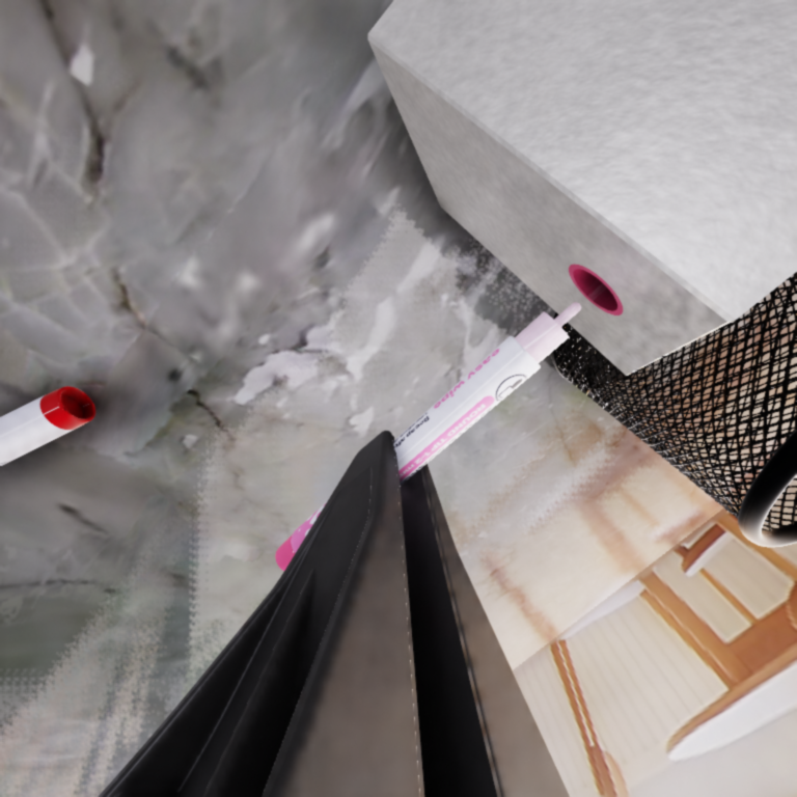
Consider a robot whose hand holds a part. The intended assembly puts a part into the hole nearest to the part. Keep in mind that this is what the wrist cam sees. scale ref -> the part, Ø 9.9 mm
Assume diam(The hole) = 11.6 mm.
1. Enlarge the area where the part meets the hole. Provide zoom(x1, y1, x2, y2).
zoom(460, 220, 670, 430)
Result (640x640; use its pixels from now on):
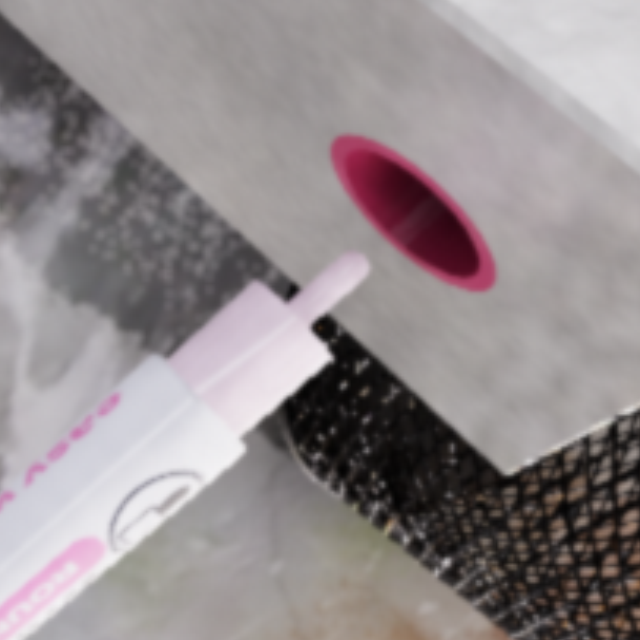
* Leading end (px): [365, 255]
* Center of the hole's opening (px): [410, 214]
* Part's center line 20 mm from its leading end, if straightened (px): [144, 454]
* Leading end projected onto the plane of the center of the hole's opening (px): [402, 222]
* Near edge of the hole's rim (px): [434, 192]
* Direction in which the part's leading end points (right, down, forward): [0.68, -0.65, -0.32]
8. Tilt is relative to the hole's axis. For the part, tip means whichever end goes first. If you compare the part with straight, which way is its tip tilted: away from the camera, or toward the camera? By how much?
Toward the camera, 6 degrees
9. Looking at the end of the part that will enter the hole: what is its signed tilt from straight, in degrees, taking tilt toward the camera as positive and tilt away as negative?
6°
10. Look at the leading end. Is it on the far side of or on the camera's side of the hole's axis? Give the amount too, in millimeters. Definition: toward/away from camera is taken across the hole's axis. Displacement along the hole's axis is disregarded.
2 mm to the far side
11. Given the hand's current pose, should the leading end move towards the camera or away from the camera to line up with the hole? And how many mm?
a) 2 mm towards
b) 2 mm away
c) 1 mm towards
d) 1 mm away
a
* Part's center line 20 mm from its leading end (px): [141, 451]
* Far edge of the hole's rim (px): [388, 233]
